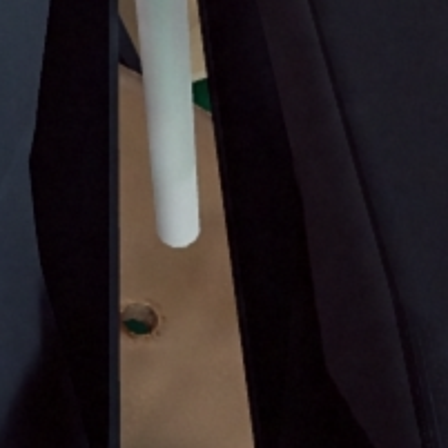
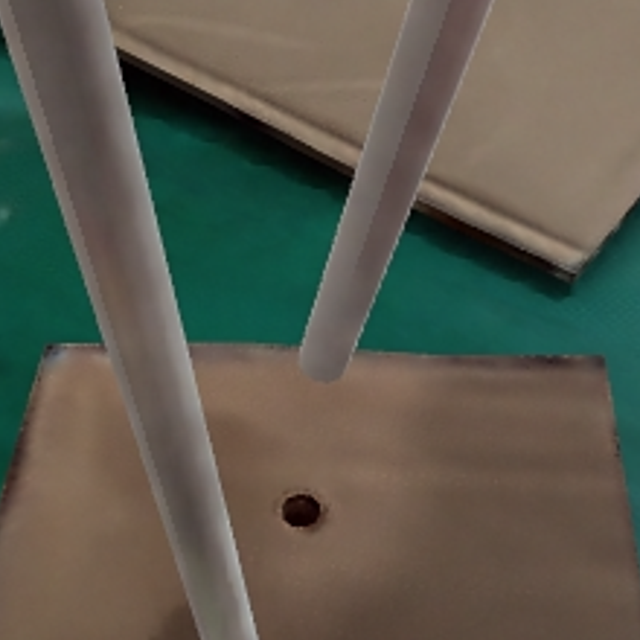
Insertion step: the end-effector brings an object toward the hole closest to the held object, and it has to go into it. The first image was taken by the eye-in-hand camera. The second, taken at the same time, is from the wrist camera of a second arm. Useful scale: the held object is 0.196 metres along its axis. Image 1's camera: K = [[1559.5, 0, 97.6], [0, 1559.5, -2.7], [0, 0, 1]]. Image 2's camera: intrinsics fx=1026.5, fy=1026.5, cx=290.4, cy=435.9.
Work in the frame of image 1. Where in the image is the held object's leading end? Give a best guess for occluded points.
(178, 231)
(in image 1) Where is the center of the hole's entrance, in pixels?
(139, 318)
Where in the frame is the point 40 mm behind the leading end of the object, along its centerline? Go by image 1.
(162, 14)
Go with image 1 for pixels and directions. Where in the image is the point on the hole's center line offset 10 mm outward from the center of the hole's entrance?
(156, 275)
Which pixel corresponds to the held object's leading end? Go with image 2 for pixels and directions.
(321, 365)
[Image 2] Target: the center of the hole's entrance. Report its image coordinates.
(300, 510)
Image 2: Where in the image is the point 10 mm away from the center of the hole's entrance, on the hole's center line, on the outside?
(299, 455)
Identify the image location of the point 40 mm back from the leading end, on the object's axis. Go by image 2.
(443, 21)
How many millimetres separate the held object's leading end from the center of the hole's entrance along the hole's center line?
22.9 mm
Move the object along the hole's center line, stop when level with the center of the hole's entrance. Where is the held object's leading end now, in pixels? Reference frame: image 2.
(321, 505)
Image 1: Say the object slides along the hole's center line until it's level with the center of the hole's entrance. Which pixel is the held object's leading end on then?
(137, 335)
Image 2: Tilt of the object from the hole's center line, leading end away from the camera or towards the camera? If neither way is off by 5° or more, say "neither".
Away
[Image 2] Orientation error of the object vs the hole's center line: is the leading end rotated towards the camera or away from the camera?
Away
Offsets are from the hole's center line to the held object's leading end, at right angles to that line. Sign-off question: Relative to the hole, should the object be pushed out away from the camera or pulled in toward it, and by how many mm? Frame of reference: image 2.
In toward the camera, 0.7 mm
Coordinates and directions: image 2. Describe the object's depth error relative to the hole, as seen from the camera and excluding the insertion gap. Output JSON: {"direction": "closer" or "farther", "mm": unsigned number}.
{"direction": "farther", "mm": 0.7}
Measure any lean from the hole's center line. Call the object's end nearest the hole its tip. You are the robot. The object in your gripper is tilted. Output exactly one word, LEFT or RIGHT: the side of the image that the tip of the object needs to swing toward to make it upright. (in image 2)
RIGHT
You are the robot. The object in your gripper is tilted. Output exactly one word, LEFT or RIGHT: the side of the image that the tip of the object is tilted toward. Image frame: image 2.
LEFT
